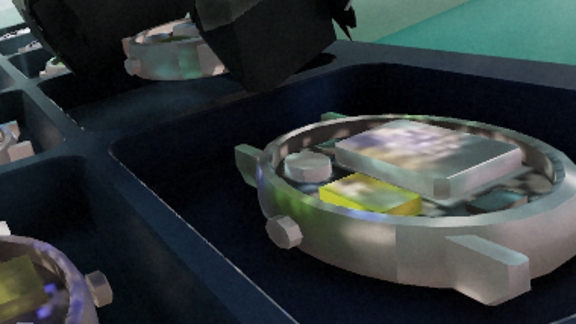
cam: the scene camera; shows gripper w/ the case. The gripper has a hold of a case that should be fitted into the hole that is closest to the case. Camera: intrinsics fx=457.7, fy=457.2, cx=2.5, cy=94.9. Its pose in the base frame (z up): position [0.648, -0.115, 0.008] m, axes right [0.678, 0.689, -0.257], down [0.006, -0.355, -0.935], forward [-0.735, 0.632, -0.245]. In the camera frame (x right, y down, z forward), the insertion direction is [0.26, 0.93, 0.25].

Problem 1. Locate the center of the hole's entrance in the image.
(158, 73)

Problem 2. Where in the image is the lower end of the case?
(202, 61)

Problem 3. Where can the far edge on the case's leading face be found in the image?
(197, 48)

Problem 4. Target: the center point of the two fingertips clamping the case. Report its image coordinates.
(214, 58)

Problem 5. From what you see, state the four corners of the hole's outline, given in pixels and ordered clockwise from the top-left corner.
(33, 83), (199, 34), (348, 57), (92, 136)

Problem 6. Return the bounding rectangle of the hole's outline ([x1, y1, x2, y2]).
[33, 34, 348, 136]

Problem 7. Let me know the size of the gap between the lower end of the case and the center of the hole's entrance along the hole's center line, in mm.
2.6

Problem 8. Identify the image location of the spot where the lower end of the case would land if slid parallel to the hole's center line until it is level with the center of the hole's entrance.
(204, 70)

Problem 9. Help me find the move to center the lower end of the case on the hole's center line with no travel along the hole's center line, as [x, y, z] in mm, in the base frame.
[-12.8, -0.8, 0.0]

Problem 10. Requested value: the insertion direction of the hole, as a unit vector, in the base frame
[0.00, 0.00, -1.00]

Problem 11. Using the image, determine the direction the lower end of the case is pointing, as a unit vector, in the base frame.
[0.02, -0.02, -1.00]

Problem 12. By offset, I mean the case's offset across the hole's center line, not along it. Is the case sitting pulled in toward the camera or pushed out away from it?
Pulled in toward the camera, 5.2 mm.

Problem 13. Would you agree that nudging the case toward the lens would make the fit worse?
Yes

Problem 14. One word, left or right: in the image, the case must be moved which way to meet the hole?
left

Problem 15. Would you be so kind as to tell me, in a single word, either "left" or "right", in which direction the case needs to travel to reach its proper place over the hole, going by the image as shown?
left

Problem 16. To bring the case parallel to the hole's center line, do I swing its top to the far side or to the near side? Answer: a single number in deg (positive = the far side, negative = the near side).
-1.3

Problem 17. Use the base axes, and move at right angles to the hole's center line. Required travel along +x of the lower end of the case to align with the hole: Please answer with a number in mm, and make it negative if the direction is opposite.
-12.8

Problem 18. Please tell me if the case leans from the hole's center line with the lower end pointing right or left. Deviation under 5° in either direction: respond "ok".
ok
